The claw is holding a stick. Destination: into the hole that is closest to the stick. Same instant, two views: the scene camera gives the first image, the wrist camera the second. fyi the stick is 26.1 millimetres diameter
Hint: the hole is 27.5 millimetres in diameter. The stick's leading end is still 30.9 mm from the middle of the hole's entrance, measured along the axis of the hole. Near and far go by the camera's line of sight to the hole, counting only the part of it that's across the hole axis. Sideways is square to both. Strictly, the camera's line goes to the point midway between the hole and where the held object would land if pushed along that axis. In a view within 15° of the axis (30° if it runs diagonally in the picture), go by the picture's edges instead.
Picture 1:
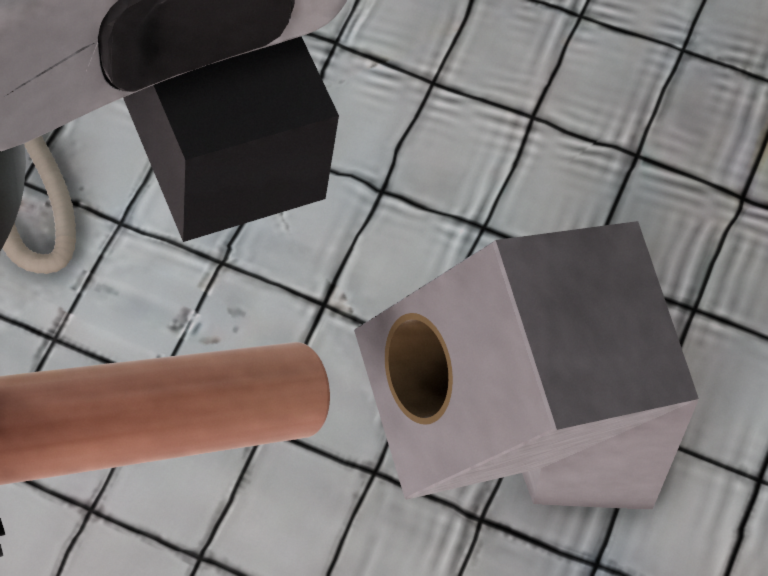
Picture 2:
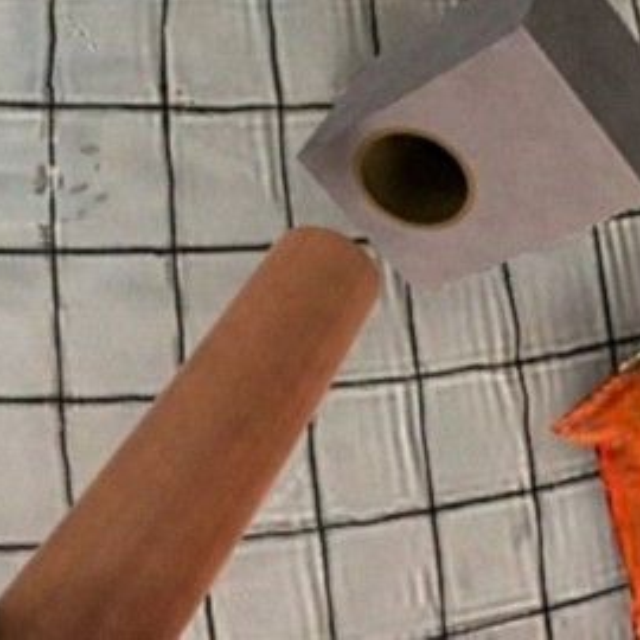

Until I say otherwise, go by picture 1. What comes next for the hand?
Tilt the stick's back end 2 degrees down in the image and 2 degrees farther from the camera, pivoting on its leading end. Move the stick 10.8 mm closer to the camera. Then guide it straight in.
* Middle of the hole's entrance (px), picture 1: x=417, y=368
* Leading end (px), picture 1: x=304, y=389
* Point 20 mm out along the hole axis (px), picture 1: x=358, y=379
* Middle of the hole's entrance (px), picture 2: x=413, y=180
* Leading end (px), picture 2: x=327, y=269
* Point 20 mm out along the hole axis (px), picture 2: x=384, y=231
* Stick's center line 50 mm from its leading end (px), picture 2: x=221, y=430
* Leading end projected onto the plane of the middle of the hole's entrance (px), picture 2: x=376, y=189
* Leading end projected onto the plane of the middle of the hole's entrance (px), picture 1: x=395, y=372
